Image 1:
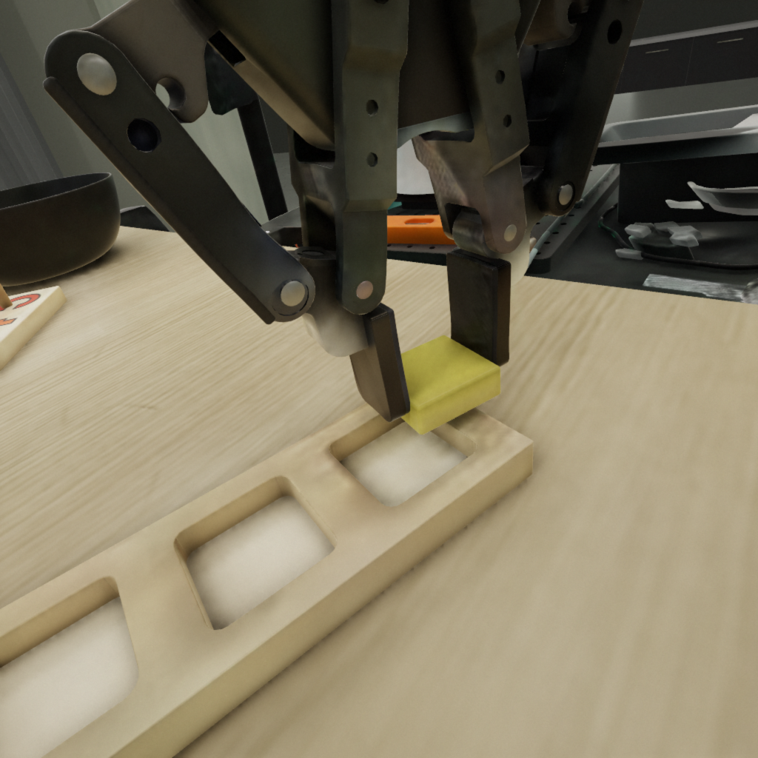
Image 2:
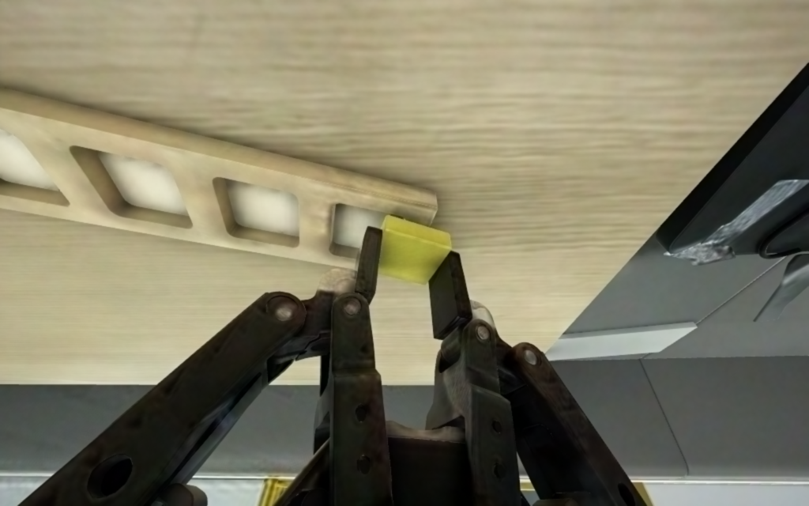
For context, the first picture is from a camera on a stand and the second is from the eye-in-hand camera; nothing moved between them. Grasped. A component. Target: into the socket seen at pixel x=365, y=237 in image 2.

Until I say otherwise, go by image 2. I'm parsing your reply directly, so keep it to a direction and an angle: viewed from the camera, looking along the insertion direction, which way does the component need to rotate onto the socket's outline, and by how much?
counterclockwise 6°
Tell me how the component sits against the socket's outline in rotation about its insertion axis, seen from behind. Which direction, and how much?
Clockwise, 6 degrees
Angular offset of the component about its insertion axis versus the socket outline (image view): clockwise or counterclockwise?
clockwise
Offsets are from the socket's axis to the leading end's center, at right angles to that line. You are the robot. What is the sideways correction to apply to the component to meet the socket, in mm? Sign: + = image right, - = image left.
-21 mm
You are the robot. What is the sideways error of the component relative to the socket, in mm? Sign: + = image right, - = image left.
+21 mm
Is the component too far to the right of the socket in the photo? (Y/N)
Y
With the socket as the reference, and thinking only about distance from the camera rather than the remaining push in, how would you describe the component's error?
Closer to the camera than the target
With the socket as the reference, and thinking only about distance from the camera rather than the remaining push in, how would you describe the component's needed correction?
Further from the camera
